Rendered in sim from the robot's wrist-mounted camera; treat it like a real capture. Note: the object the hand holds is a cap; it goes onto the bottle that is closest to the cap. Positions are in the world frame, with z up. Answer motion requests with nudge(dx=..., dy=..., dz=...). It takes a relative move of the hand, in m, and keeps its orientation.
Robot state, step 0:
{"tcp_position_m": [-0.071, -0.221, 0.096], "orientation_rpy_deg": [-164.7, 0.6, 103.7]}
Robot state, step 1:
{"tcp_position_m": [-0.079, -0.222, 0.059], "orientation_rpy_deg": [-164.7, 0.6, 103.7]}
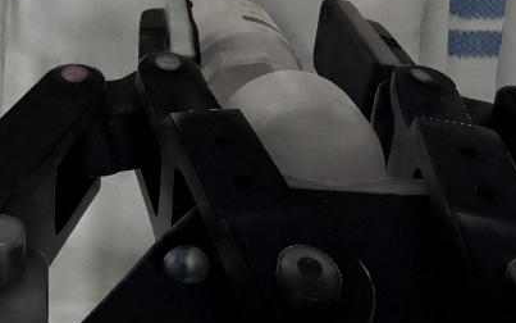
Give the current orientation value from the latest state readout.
[-164.7, 0.6, 103.7]
